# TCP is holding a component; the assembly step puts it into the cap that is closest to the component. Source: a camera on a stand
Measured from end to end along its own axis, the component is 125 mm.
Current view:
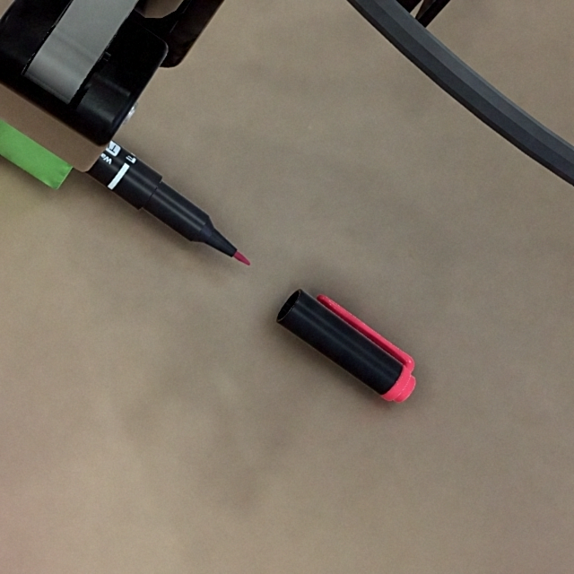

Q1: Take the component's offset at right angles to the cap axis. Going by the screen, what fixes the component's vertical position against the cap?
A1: Bring it lower

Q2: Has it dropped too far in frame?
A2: No

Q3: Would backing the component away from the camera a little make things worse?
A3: Yes
